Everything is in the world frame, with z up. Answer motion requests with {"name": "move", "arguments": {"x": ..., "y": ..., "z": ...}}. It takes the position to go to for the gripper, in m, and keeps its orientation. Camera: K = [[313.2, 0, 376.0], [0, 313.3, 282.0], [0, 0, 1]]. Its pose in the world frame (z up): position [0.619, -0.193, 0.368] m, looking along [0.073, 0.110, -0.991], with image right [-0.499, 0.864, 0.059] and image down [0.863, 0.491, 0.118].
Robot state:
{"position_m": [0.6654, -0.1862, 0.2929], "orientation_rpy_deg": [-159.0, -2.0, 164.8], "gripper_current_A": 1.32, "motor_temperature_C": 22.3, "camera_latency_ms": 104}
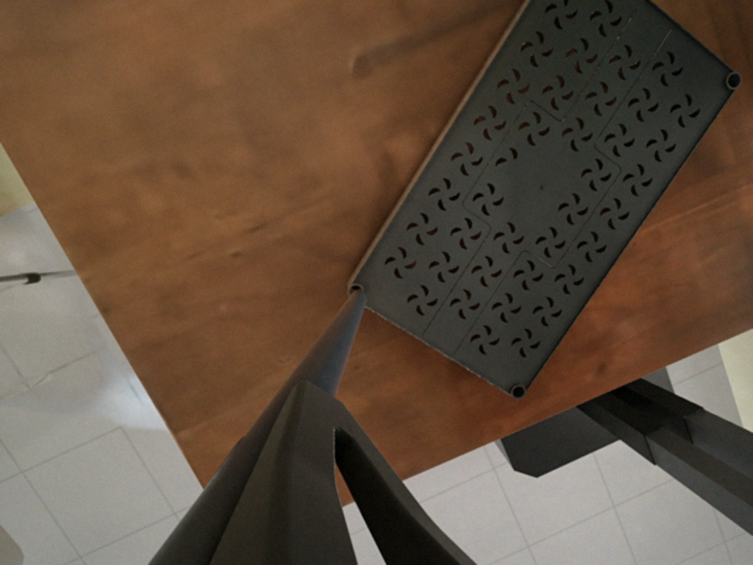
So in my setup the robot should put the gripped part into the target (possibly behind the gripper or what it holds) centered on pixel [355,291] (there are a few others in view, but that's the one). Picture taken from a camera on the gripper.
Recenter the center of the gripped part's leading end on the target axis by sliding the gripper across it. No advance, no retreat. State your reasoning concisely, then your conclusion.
Now at [0.6654, -0.1862, 0.2929]
Move by [-0.0014, -0.0052, 0.0000]
x: 0.6654 - 0.0014 = 0.6640
y: -0.1862 - 0.0052 = -0.1914
z: 0.2929 + 0.0000 = 0.2929
Answer: {"name": "move", "arguments": {"x": 0.6640, "y": -0.1914, "z": 0.2929}}

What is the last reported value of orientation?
[-159.0, -2.0, 164.8]

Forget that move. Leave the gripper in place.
{"name": "move", "arguments": {"x": 0.6654, "y": -0.1862, "z": 0.2929}}
